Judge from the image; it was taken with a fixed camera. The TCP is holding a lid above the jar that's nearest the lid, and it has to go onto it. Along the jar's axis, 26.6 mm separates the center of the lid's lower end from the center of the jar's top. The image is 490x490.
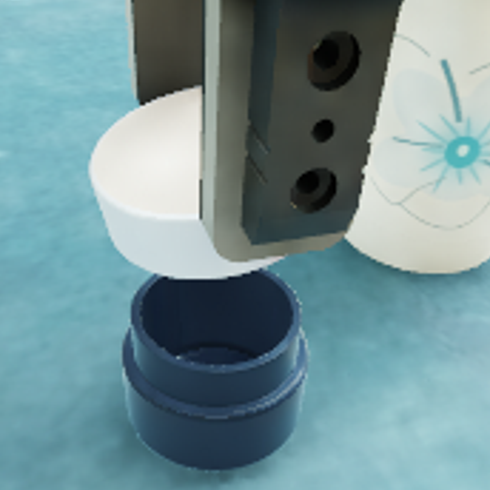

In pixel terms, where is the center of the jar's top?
(216, 309)
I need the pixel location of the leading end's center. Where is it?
(218, 204)
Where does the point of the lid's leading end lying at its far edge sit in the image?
(219, 143)
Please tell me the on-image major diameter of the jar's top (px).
172 px
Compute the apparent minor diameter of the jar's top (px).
115 px
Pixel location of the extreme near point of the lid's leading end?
(217, 279)
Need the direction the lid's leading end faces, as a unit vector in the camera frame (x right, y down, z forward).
[0.12, 0.62, 0.77]
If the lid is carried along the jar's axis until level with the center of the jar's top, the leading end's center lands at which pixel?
(216, 315)
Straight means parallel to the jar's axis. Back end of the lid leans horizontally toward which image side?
Left
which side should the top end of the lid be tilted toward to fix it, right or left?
right
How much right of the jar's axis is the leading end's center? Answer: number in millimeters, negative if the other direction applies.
-0.1
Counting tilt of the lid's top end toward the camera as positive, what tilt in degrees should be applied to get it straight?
-3°
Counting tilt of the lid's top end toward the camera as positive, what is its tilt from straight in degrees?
3°
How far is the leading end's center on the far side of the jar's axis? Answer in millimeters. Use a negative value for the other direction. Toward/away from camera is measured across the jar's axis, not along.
-1.7
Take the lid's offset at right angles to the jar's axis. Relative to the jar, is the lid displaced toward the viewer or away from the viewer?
Toward the viewer
